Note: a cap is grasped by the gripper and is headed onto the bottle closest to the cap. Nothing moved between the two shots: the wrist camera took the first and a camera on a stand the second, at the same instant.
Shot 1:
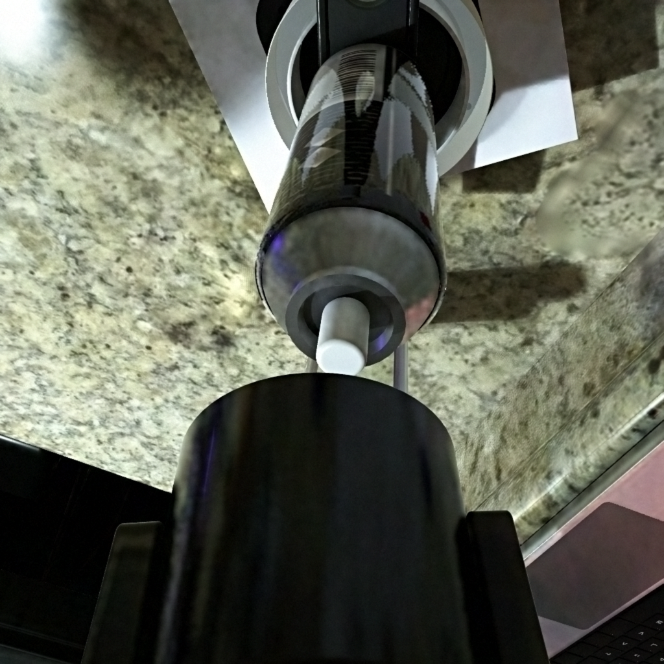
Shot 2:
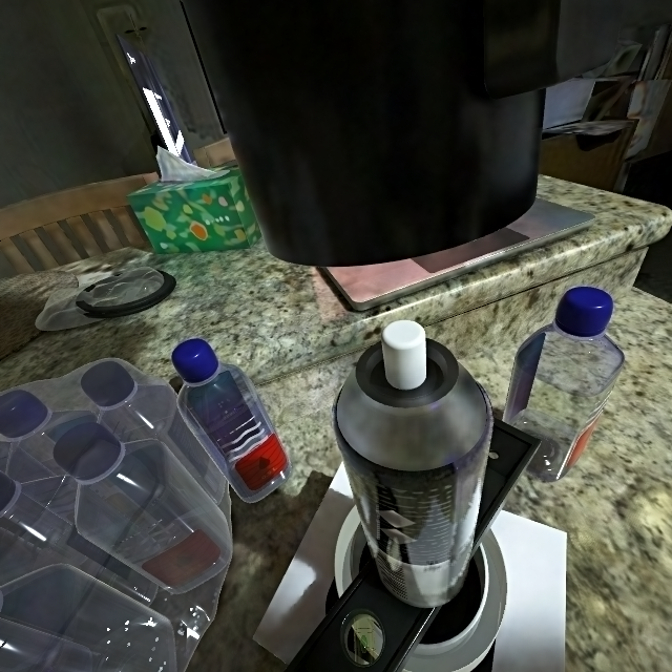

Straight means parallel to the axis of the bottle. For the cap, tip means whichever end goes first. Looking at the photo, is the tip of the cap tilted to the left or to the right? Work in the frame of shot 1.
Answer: To the left.

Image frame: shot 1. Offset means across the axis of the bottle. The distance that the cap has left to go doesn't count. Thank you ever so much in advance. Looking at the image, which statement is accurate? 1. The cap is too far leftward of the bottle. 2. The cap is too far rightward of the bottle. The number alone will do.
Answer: 1

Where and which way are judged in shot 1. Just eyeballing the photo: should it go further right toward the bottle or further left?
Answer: It should go further right.

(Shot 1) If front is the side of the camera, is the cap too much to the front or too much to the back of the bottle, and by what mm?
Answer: Too much to the front, 3.3 mm.

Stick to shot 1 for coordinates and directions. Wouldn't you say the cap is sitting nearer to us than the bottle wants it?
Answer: Yes

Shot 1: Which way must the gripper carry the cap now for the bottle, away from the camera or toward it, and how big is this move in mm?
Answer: Away from the camera, 3.3 mm.
